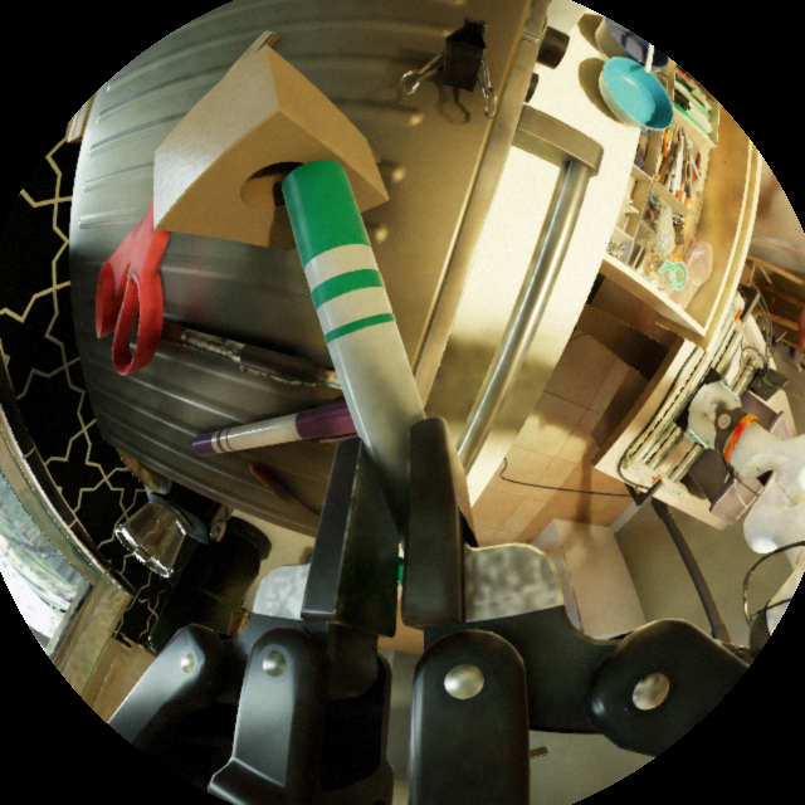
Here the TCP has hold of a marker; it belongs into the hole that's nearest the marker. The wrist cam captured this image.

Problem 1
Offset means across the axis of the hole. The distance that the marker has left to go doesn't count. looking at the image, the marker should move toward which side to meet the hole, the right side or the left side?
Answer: the left side
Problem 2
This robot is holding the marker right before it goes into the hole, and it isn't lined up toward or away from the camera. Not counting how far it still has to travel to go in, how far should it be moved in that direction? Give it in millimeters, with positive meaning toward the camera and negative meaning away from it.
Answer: +0.9 mm
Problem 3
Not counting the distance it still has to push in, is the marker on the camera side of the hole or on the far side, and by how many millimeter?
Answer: On the far side, 0.9 mm.
